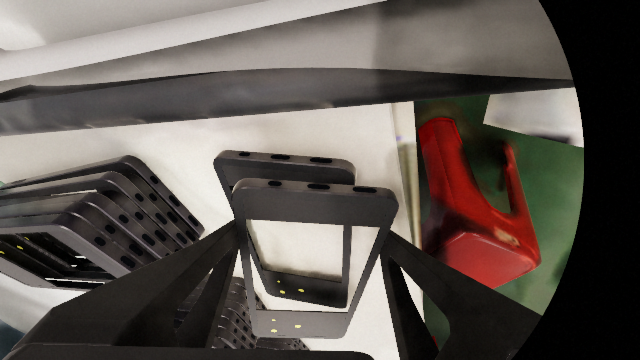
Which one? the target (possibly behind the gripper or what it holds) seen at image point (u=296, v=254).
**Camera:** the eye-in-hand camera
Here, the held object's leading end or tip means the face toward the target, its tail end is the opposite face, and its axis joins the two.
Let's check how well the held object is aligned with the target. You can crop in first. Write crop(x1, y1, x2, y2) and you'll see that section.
crop(120, 0, 480, 360)
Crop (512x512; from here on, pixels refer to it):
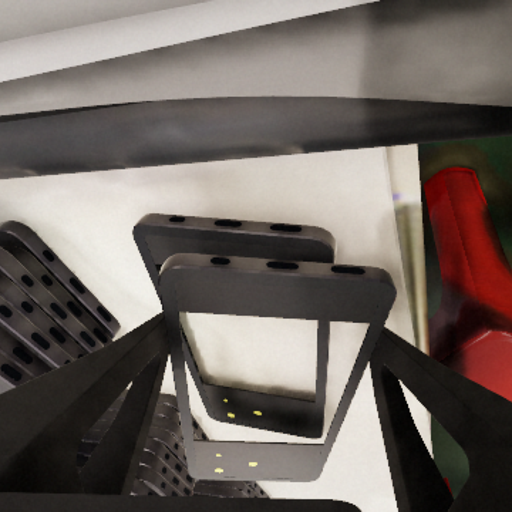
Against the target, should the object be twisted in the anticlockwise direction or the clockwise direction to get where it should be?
anticlockwise
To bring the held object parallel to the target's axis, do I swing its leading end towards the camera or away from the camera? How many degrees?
towards, 5.7 degrees
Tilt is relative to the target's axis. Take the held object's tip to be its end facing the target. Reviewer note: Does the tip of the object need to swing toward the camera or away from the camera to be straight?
The tip needs to swing 5.7° toward the camera.
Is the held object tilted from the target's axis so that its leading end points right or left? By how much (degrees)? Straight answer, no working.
left, 10.9 degrees
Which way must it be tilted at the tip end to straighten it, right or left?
right
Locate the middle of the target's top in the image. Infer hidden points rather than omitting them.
(250, 361)
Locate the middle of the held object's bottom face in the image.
(264, 396)
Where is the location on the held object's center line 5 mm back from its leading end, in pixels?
(264, 406)
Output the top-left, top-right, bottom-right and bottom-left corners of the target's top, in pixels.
(123, 220), (337, 238), (323, 441), (208, 420)
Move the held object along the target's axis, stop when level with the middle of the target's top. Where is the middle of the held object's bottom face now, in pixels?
(271, 366)
